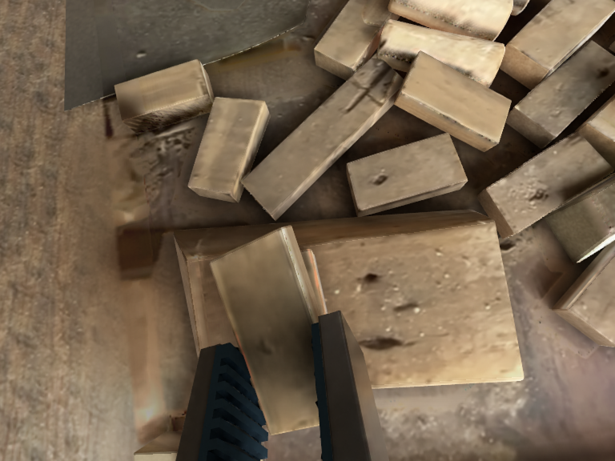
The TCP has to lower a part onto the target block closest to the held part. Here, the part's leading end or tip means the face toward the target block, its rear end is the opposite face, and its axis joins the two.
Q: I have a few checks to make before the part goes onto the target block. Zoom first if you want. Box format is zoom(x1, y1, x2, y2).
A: zoom(80, 171, 370, 461)
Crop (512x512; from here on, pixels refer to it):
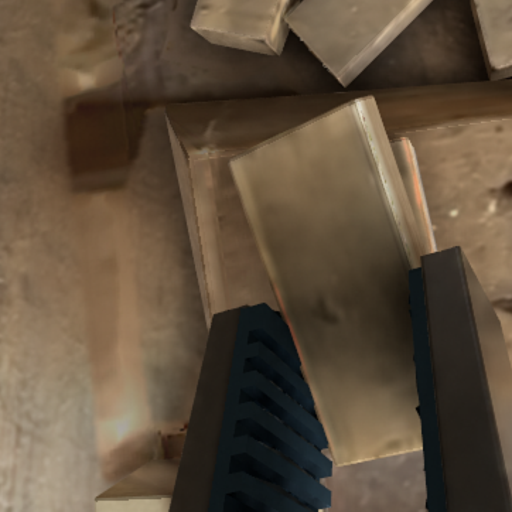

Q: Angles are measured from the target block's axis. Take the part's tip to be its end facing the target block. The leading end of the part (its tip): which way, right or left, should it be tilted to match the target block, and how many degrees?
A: Left, 4°

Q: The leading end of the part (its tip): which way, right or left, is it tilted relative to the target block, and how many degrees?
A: Right, 4°

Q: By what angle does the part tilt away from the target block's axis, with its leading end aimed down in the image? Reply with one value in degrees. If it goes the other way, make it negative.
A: -18

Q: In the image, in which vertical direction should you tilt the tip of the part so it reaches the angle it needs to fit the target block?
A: Down

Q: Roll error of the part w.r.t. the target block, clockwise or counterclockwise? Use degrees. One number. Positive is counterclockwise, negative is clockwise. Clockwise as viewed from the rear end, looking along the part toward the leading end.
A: +4

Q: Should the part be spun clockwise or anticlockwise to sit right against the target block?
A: clockwise

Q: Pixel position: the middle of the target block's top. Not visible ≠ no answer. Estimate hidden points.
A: (369, 259)

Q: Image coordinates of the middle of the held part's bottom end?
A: (362, 262)

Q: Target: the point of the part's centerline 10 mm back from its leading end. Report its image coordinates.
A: (346, 283)

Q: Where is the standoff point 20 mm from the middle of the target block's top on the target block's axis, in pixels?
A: (348, 261)

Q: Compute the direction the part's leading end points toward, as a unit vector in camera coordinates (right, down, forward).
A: [0.17, -0.07, 0.98]

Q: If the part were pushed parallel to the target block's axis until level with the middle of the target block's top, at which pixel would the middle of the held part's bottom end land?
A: (372, 260)

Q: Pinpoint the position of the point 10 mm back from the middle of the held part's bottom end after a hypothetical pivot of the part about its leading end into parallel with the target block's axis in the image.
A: (351, 263)

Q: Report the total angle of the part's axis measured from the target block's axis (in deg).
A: 18 degrees
